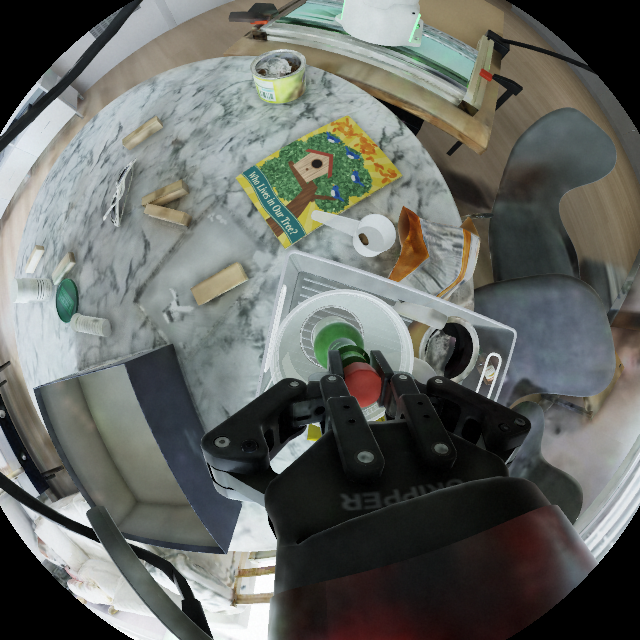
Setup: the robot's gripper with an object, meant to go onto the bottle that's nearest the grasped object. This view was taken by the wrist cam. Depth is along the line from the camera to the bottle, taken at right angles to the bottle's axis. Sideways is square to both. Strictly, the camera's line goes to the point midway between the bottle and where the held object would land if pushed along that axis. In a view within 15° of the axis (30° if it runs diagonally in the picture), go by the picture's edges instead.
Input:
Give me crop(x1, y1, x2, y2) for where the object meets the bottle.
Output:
crop(310, 330, 410, 430)
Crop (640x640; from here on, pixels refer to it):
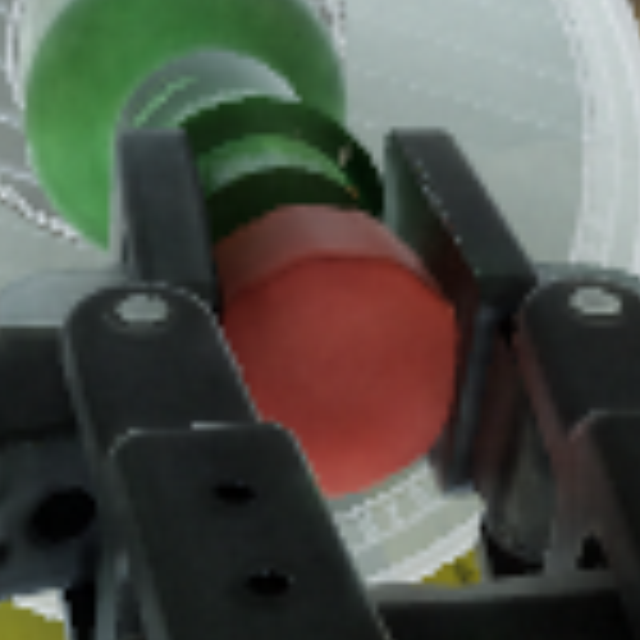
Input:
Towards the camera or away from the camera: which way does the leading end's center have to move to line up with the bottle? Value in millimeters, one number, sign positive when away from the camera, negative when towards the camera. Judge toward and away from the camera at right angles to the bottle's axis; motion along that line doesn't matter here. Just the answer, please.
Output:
-5
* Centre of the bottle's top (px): (279, 271)
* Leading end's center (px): (306, 322)
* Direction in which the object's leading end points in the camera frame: [-0.04, -0.13, 0.99]
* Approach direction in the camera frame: [-0.02, -0.08, 1.00]
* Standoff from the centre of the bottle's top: 2 mm
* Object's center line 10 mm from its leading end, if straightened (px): (324, 357)
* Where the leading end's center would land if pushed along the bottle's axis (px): (302, 315)
